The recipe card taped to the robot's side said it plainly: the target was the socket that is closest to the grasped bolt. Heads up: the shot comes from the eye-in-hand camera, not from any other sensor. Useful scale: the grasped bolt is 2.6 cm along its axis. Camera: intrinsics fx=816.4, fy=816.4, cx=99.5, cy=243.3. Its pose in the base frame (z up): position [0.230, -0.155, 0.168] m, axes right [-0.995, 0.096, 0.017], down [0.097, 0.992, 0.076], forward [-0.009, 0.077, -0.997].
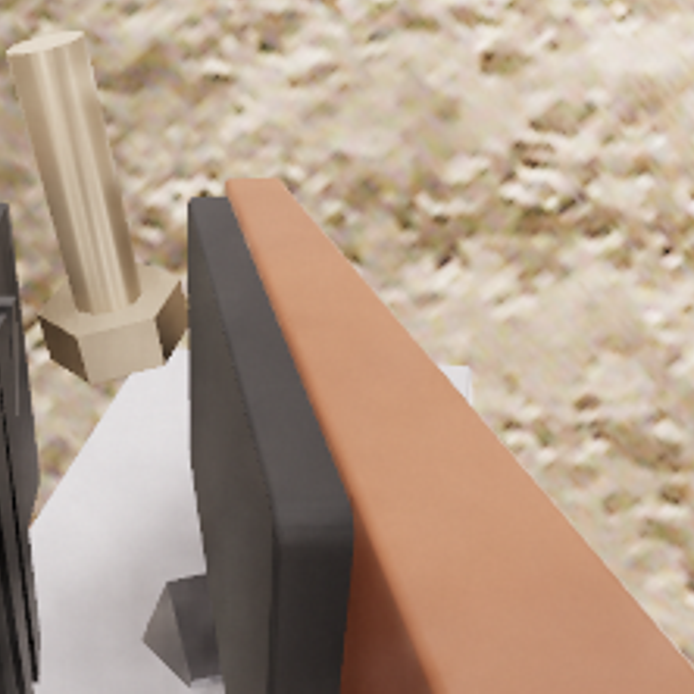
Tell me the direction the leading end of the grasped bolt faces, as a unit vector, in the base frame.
[-0.14, 0.93, -0.33]
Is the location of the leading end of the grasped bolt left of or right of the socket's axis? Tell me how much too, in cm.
Left, 0.26 cm
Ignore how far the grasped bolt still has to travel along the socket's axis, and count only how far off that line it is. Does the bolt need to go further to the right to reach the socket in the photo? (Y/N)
Y
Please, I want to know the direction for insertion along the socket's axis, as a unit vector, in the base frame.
[-0.13, 0.93, -0.33]
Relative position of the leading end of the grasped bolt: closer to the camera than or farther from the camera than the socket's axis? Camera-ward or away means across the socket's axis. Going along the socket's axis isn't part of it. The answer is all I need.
Farther
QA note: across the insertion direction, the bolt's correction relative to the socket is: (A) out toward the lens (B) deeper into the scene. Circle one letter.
A
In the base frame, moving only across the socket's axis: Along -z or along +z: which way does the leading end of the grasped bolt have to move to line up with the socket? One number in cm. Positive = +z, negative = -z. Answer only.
0.30
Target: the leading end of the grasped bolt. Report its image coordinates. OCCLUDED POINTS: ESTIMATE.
(119, 341)
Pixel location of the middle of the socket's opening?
(215, 623)
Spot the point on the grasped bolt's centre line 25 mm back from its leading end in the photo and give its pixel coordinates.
(47, 55)
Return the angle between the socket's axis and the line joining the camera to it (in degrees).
40°
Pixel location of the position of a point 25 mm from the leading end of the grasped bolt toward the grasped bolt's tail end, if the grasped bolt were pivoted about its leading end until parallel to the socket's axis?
(50, 55)
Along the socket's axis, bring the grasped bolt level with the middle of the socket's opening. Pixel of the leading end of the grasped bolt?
(183, 603)
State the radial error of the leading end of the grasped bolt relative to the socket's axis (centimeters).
0.41 cm
